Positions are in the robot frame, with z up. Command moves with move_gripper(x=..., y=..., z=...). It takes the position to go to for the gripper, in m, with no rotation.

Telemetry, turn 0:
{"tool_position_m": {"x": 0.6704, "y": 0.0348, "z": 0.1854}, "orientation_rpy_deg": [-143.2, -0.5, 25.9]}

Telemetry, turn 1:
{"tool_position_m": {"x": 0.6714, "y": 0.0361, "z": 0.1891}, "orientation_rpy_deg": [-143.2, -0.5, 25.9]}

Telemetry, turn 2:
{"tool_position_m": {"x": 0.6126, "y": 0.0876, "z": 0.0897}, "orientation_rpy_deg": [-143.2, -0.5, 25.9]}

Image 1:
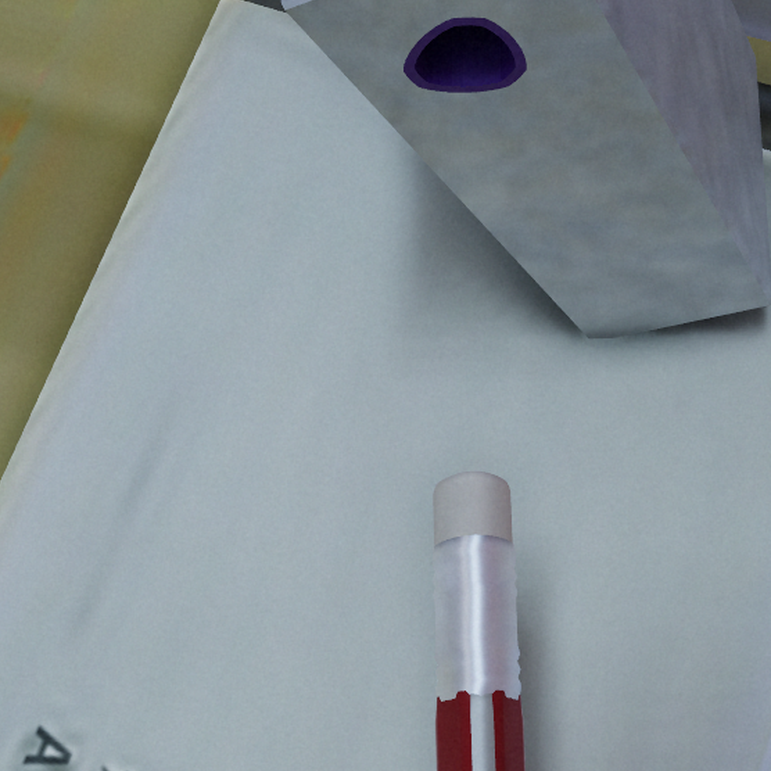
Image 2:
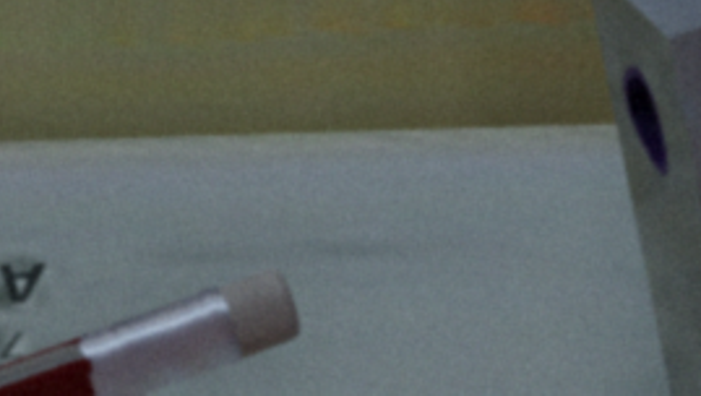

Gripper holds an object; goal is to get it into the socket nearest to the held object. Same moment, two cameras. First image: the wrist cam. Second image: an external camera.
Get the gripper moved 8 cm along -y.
move_gripper(x=0.6126, y=0.0076, z=0.0897)
